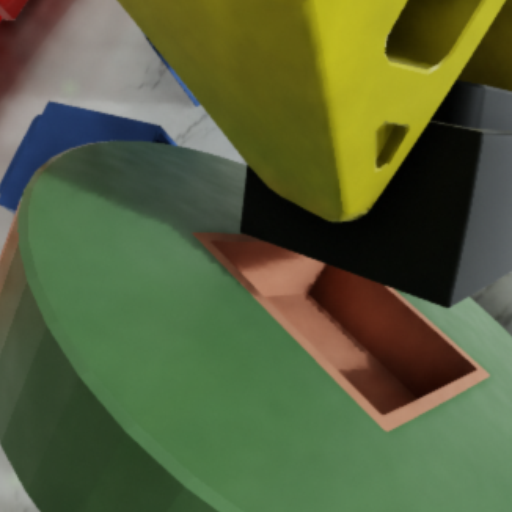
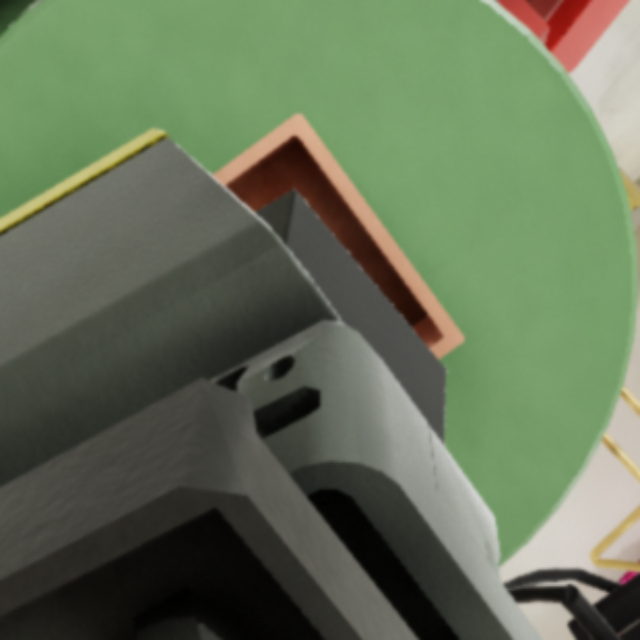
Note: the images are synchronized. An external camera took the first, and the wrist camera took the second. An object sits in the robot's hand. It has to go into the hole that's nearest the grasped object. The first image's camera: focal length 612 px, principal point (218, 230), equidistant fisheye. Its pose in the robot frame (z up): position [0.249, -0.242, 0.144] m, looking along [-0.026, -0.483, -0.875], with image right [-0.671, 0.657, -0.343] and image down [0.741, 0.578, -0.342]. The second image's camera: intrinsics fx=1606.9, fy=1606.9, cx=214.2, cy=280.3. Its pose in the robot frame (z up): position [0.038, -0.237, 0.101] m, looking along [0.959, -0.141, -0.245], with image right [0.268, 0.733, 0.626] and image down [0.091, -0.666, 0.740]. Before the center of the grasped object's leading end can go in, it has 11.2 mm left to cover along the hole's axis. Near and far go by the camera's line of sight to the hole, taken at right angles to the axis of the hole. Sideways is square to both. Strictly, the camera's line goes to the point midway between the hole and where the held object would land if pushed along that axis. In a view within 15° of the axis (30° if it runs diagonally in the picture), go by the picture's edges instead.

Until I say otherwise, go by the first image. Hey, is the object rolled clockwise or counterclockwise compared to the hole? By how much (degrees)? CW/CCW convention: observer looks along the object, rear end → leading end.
counterclockwise, 1°
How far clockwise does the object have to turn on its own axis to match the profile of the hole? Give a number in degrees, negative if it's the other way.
1
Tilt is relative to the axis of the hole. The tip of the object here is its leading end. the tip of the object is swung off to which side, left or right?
right
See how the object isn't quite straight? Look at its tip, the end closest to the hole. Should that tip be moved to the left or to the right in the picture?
Left
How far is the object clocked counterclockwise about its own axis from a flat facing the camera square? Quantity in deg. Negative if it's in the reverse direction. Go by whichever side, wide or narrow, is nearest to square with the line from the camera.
-27
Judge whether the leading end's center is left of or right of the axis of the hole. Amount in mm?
left, 0.4 mm
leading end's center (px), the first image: (395, 247)
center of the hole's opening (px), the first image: (356, 311)
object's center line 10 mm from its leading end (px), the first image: (407, 178)
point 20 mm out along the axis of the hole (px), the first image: (431, 197)
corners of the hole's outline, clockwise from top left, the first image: (209, 240), (338, 245), (478, 369), (382, 415)
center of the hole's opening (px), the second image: (266, 312)
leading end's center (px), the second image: (269, 338)
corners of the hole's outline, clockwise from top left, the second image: (84, 288), (296, 133), (445, 337), (238, 482)
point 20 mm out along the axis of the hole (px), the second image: (278, 358)
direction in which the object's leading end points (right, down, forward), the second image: [0.14, -0.56, 0.82]
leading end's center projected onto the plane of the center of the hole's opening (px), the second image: (263, 314)
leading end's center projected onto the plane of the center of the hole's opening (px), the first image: (354, 309)
